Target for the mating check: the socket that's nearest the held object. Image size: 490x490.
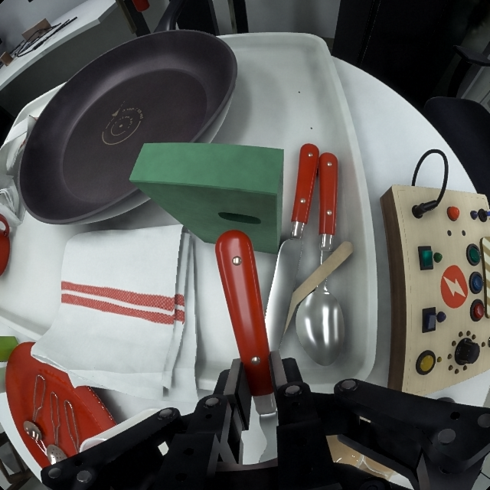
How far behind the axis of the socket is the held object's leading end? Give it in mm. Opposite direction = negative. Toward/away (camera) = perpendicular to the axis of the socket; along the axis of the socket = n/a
2
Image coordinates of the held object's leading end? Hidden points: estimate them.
(230, 230)
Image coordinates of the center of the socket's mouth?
(239, 218)
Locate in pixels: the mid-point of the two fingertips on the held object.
(259, 370)
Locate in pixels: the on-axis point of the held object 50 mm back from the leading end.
(249, 326)
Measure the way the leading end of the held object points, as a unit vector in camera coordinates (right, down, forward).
[-0.20, -0.96, 0.19]
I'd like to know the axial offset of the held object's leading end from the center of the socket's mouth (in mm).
7 mm
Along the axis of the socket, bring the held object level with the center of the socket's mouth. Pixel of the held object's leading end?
(233, 218)
